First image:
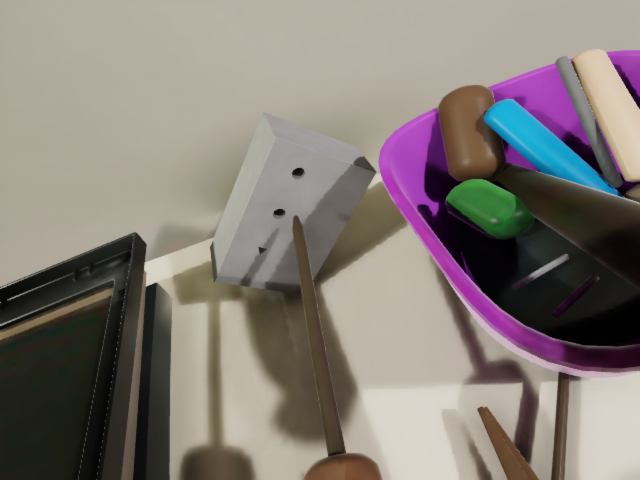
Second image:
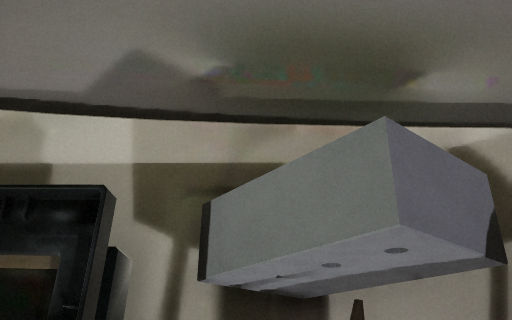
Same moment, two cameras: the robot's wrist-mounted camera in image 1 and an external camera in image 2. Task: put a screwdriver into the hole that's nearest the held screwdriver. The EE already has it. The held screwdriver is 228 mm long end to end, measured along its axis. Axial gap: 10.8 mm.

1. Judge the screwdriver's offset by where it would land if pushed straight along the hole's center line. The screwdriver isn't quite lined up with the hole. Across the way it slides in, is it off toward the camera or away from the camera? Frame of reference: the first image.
toward
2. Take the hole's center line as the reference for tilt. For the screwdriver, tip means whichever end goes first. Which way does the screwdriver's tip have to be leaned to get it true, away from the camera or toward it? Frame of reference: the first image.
Away
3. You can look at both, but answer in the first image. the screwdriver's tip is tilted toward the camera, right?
yes
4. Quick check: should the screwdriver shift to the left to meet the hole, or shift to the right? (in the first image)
It should shift to the left.
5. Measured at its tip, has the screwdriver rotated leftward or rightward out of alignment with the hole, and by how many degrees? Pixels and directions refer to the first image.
Rightward, 8°
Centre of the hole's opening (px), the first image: (279, 214)
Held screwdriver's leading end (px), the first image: (295, 217)
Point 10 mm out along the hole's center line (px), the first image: (283, 225)
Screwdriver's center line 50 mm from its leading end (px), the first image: (310, 302)
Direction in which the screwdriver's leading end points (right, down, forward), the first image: [-0.16, -0.70, 0.69]
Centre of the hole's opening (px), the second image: (331, 265)
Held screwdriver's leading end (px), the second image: (358, 299)
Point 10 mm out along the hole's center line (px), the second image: (333, 298)
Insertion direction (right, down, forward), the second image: [0.01, -0.89, 0.45]
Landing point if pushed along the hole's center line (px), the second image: (355, 263)
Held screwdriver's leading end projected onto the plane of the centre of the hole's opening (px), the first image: (290, 204)
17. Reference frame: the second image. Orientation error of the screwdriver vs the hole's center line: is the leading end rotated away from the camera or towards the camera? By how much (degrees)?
Towards, 3°
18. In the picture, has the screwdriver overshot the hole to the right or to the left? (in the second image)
It has overshot to the right.
